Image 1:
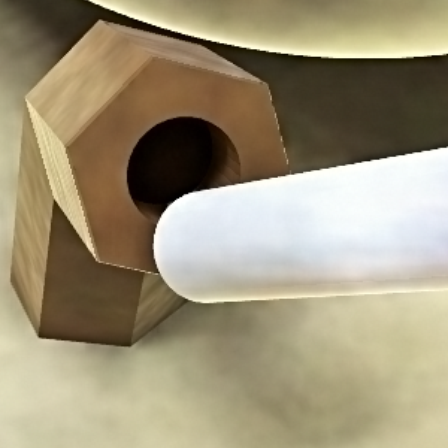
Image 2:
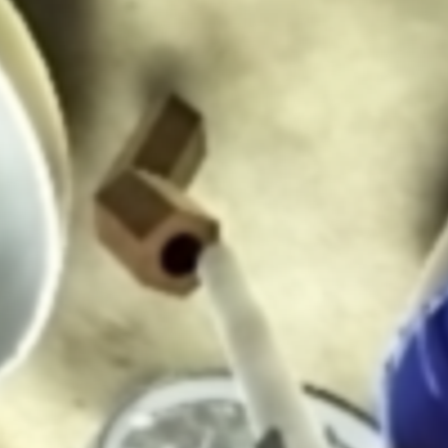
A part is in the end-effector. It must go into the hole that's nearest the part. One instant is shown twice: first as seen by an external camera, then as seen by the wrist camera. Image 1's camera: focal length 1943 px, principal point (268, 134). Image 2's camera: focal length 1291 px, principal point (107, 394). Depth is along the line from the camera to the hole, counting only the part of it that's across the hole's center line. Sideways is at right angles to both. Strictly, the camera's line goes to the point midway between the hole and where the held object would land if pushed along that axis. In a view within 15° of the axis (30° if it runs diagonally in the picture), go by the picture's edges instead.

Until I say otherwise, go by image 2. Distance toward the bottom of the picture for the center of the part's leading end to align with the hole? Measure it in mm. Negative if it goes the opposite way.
3.4
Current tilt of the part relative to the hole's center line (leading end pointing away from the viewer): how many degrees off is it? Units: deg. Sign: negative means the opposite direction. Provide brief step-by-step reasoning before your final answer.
Leading end at (218, 264)
50 mm back along its center line: (254, 352)
If it were straight, that would be at (349, 379)
The difference has a component of 76.4 px toward the viewer
At about 4.93 px/mm, that's 76.4 / 4.93 = 15.5 mm
Its rear end leans asin(15.5 / 50) = 18° that way, so its leading end points away from the viewer
=> 18
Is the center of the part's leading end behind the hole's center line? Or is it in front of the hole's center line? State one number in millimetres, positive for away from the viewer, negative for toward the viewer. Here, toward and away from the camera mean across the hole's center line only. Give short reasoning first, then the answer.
Image 2: leading end at (218, 264), hole at (181, 255)
Image 1: leading end at (202, 247), hole at (184, 174)
Let g be the gap along the axis, d the offset away from image 2's camera, and s the offset downward in image 2
s ≈ -3.4 mm
In image 2 it looks 6.4 mm out along the axis: 0.53 g + 0.85 d + 0.01 s = 6.4
In image 1 it looks 3.1 mm across the axis (down is positive): 0.93 d - 0.36 s = 3.1
Solving: g = 8.9 mm, d = 2.0 mm
=> 2.0
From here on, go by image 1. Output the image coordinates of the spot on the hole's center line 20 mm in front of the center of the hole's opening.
(240, 226)
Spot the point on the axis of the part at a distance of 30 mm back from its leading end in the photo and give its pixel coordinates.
(403, 223)
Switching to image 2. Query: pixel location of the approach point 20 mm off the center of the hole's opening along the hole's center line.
(224, 294)
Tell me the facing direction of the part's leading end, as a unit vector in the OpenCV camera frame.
[-0.03, -0.37, 0.93]
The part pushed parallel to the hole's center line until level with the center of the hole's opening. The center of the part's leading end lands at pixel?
(199, 247)
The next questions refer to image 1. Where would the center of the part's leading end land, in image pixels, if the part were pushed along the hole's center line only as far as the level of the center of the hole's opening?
(179, 222)
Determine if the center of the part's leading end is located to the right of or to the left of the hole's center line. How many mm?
Left, 0.5 mm
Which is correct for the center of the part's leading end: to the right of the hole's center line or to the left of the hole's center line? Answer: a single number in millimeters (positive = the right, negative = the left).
-0.5
